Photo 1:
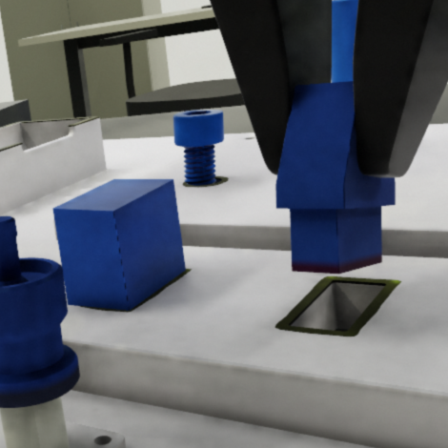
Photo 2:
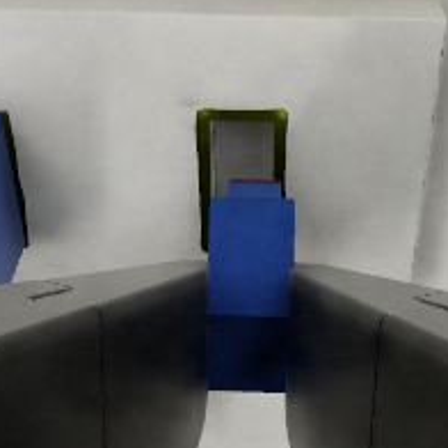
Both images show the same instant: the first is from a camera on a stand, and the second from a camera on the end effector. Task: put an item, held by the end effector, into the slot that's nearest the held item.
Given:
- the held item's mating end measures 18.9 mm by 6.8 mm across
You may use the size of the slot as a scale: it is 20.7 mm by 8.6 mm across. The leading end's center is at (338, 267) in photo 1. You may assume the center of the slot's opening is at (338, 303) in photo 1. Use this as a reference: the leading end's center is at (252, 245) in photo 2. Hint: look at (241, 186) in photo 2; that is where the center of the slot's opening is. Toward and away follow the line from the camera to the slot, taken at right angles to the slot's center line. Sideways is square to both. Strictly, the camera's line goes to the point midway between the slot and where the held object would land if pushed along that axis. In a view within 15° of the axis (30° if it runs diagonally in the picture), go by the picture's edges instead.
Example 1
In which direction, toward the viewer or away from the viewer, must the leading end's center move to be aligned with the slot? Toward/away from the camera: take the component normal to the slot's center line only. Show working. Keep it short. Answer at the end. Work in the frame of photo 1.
Photo 1: leading end at (338, 267), slot at (338, 303)
Photo 2: leading end at (252, 245), slot at (241, 186)
Let g be the gap along the axis, d the offset away from photo 1's camera, and s the offset to the right in photo 1
s ≈ 0.3 mm
In photo 1 it looks 5.3 mm out along the axis: 0.93 g + 0.36 d = 5.3
In photo 2 it looks 7.6 mm out along the axis: 0.59 g - 0.75 d - 0.3 s = 7.6
Solving: g = 7.4 mm, d = -4.4 mm
=> away
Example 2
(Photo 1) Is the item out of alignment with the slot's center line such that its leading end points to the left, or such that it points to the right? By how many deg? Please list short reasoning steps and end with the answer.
Leading end at (338, 267)
20 mm back along its center line: (337, 129)
If it were straight, that would be at (327, 132)
The difference has a component of 10.5 px to the right
At about 7.55 px/mm, that's 10.5 / 7.55 = 1.4 mm
Its rear end leans asin(1.4 / 20) = 4° that way, so its leading end points to the left
=> left, 4°
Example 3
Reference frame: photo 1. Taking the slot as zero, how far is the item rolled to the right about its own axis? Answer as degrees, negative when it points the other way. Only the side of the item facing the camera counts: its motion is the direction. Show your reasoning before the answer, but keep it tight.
Across its leading end, its midline runs from (315, 265) to (361, 268)
Matched to the slot, that would run from (314, 265) to (361, 268)
So it's rolled about 1° to the left
=> -1
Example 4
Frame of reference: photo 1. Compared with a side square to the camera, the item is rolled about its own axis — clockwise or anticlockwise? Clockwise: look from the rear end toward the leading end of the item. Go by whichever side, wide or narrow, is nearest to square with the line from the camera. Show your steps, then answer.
Across its leading end, its midline runs from (315, 265) to (361, 268)
Square to the camera, that would run from (313, 266) to (362, 267)
So it's rolled about 19° clockwise
=> clockwise
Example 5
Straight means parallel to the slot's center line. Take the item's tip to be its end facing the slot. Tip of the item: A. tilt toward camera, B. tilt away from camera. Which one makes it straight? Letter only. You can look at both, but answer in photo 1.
B
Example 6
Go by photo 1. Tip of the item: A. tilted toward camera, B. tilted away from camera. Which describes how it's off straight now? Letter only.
A
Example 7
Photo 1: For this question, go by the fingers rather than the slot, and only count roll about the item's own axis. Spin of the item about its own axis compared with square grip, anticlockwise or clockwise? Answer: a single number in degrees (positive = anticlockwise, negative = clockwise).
-1
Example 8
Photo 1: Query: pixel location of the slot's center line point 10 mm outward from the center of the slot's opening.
(333, 241)
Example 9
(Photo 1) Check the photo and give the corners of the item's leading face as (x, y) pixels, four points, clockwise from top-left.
(290, 272), (337, 260), (382, 262), (339, 275)
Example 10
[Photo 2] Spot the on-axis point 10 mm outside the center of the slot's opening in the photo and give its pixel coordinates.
(238, 232)
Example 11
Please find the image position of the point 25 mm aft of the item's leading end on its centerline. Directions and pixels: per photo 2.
(246, 347)
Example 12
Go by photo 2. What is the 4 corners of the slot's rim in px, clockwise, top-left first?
(208, 119), (275, 121), (271, 246), (211, 245)
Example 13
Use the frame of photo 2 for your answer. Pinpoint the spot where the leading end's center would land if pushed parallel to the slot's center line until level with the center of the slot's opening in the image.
(254, 211)
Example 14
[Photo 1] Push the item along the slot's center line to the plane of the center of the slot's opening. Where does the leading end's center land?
(341, 314)
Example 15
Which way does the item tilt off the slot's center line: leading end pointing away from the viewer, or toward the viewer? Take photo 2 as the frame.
away
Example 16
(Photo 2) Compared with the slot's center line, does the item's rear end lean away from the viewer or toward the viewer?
toward
